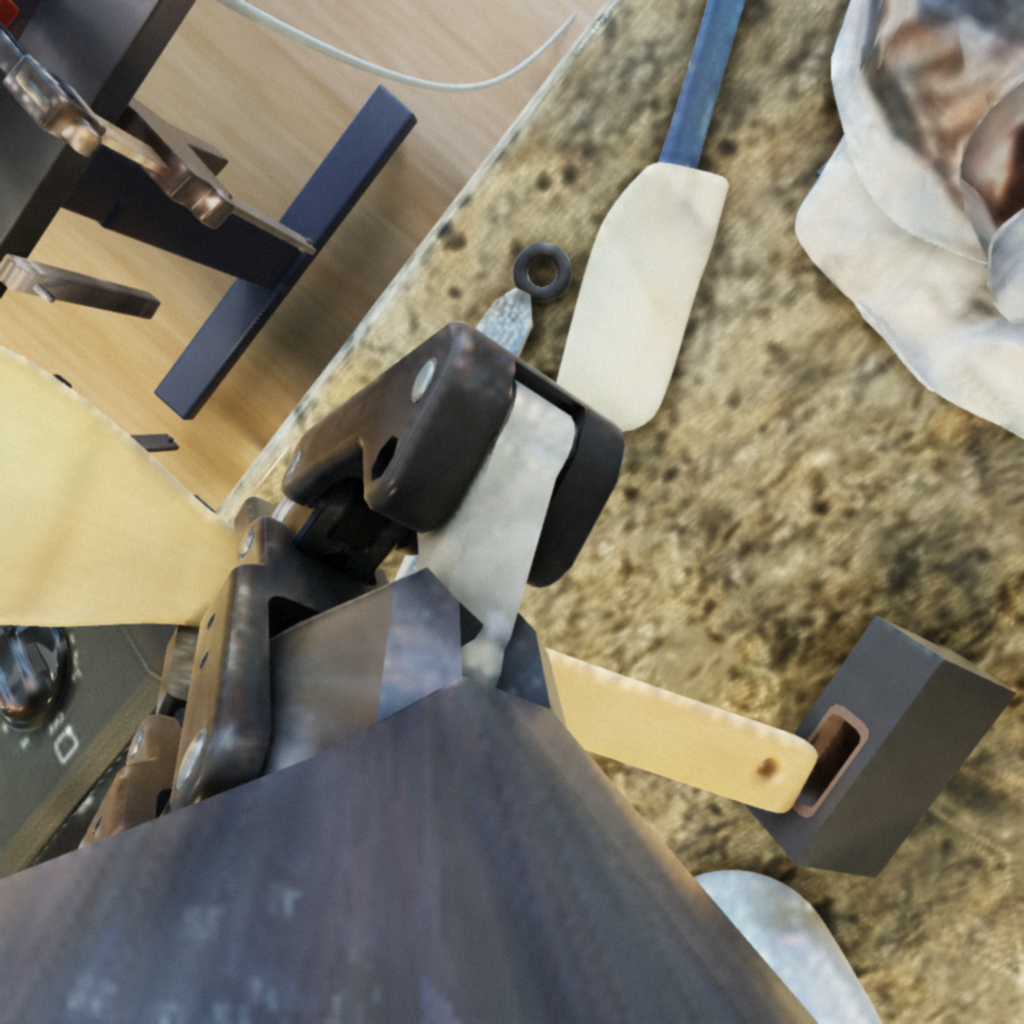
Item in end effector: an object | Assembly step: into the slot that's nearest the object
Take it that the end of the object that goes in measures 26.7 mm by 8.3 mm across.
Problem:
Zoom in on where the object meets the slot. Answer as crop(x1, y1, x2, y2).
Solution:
crop(530, 570, 890, 930)
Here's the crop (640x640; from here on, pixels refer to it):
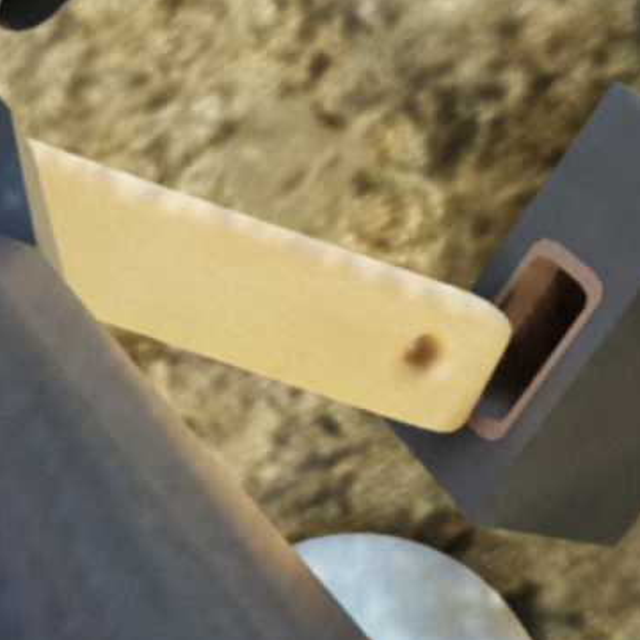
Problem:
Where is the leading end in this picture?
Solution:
(477, 370)
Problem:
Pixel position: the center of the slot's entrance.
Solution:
(518, 338)
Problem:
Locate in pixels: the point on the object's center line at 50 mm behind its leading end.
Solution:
(283, 304)
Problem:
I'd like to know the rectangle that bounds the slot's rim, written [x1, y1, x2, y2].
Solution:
[448, 248, 594, 430]
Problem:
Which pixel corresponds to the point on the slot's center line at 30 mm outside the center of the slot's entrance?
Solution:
(418, 310)
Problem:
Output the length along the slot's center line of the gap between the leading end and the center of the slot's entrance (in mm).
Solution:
2.2 mm
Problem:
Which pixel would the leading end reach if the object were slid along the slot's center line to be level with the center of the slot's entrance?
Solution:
(484, 372)
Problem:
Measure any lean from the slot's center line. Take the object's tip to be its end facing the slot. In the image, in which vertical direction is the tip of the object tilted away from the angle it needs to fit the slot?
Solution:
Down
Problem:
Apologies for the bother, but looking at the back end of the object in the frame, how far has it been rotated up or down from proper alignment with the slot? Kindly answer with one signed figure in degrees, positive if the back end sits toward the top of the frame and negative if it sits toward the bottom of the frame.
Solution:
+3°
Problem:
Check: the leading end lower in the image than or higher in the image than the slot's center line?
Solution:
lower
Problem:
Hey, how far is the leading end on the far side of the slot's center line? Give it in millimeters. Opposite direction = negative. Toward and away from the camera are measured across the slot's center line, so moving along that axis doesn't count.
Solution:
6.0
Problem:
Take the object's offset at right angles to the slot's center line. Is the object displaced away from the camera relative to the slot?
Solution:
Yes
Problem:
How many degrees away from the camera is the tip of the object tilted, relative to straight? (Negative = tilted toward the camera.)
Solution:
-6°
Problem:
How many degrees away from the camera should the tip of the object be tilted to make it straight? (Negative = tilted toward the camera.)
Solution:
6°
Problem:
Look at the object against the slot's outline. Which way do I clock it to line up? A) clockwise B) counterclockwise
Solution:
A
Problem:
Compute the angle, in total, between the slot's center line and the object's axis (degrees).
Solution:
7 deg
